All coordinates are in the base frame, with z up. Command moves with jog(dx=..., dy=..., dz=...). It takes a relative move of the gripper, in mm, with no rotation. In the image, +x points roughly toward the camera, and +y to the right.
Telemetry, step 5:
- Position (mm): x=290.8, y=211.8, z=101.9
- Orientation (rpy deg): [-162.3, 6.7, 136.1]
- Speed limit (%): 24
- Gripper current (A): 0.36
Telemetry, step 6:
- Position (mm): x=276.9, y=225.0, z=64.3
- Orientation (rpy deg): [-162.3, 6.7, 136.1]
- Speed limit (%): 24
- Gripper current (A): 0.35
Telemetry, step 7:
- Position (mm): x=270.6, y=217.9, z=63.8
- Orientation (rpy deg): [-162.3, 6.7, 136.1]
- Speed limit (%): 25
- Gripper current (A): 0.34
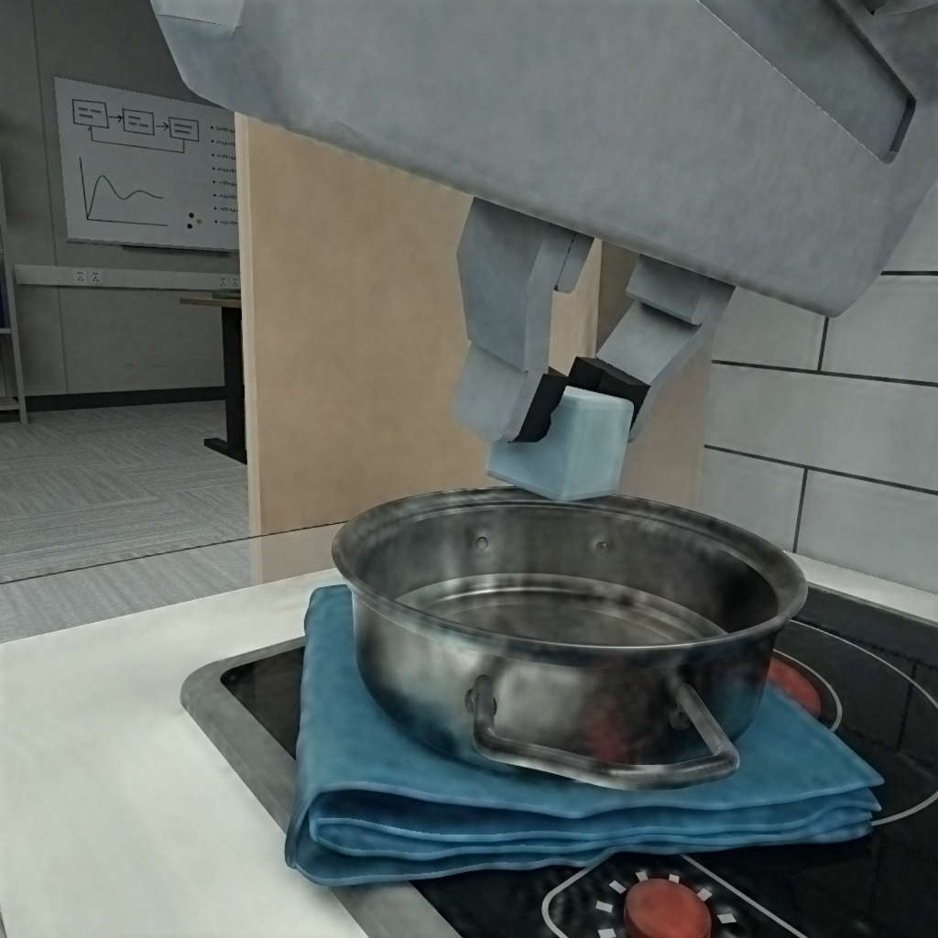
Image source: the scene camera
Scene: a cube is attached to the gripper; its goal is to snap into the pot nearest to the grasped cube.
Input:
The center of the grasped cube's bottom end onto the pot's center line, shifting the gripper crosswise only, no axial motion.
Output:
jog(dx=18.3, dy=1.7, dz=0.0)

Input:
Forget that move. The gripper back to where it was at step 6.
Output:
jog(dx=6.3, dy=7.1, dz=0.5)

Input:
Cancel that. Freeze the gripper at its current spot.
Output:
jog(dx=0.0, dy=0.0, dz=0.0)
